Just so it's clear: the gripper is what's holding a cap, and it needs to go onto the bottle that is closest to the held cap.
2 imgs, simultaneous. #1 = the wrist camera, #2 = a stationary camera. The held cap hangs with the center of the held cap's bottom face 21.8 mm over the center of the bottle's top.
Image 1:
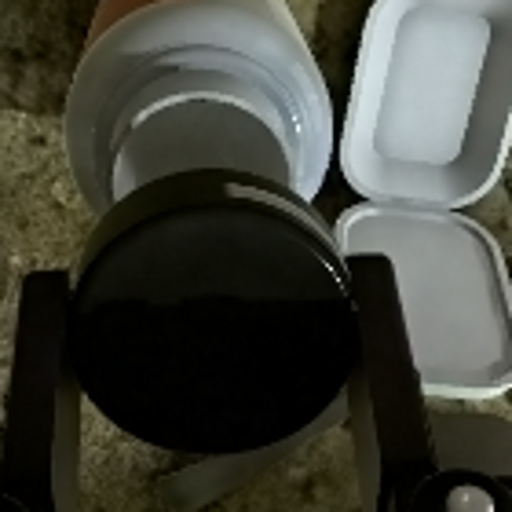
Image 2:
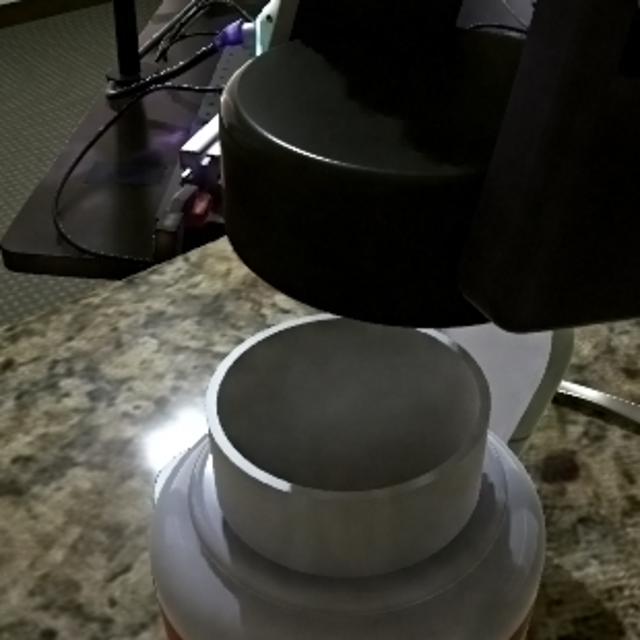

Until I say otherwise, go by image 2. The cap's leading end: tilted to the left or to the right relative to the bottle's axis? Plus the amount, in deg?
1° left

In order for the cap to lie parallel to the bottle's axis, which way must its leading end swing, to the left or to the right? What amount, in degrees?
1° right

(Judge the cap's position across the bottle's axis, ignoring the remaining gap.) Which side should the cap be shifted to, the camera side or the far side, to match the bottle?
The camera side, 4 mm.

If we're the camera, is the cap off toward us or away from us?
away from us

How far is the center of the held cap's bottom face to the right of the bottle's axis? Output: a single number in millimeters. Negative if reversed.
+7

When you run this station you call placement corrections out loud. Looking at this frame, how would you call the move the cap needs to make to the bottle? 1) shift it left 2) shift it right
1

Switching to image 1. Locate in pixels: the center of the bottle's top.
(201, 184)

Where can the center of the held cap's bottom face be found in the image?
(211, 291)

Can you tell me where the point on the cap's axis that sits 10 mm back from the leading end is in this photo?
(213, 327)

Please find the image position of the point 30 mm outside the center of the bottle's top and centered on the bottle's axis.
(206, 265)

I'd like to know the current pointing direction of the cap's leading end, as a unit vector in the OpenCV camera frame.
[-0.04, -0.46, 0.89]

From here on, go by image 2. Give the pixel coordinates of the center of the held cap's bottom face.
(418, 213)

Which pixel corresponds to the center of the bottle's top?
(347, 396)

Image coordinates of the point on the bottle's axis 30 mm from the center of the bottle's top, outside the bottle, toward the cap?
(346, 164)

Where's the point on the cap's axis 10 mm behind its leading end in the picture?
(423, 125)

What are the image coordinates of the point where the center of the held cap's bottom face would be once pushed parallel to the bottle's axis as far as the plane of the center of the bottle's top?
(412, 371)

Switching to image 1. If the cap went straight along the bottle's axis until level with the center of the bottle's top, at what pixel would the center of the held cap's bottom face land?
(207, 231)

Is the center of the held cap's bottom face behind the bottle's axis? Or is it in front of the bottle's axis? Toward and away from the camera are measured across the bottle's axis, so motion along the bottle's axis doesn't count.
behind

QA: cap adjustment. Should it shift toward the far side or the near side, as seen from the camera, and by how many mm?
Near side, 8 mm
